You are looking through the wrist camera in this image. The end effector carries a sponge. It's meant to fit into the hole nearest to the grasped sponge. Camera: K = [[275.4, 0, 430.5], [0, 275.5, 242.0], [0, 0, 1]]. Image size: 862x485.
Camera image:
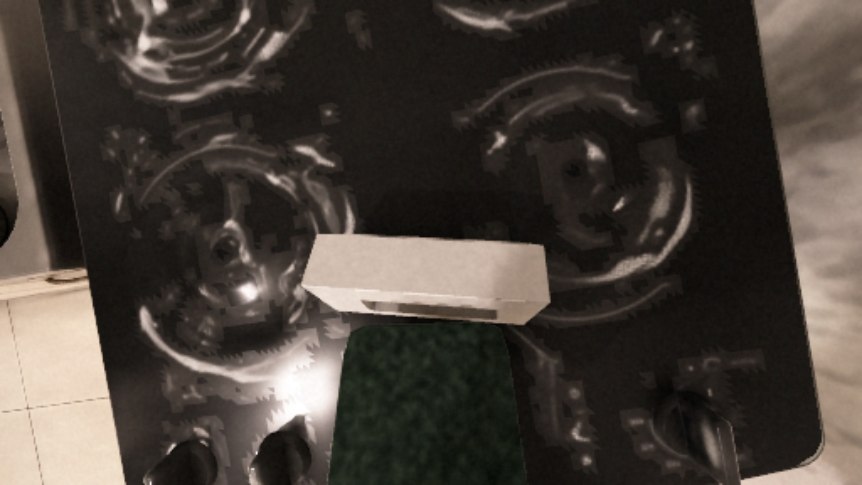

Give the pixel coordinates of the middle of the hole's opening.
[431, 310]

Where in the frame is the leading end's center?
[425, 326]

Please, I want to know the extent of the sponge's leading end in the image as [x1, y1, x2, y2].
[362, 320, 488, 331]

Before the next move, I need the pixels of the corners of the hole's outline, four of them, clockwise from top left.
[359, 299], [504, 310], [497, 320], [369, 310]

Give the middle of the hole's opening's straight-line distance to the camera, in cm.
16.0 cm

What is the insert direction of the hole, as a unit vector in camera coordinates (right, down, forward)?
[0.09, -0.88, 0.46]

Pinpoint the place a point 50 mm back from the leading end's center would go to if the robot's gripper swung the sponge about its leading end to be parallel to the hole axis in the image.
[414, 446]

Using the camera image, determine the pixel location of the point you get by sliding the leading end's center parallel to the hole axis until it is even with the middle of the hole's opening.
[427, 305]

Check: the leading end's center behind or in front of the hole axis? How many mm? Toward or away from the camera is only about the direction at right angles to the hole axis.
Can't tell exactly from this view: somewhere between 21.0 mm in front and 5.0 mm in front. A closer look or another angle would help.

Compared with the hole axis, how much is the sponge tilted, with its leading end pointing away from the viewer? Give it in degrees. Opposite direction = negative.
1

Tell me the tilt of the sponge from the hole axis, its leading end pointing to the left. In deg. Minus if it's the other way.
6

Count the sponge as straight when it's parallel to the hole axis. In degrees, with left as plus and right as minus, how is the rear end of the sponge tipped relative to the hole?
-6°
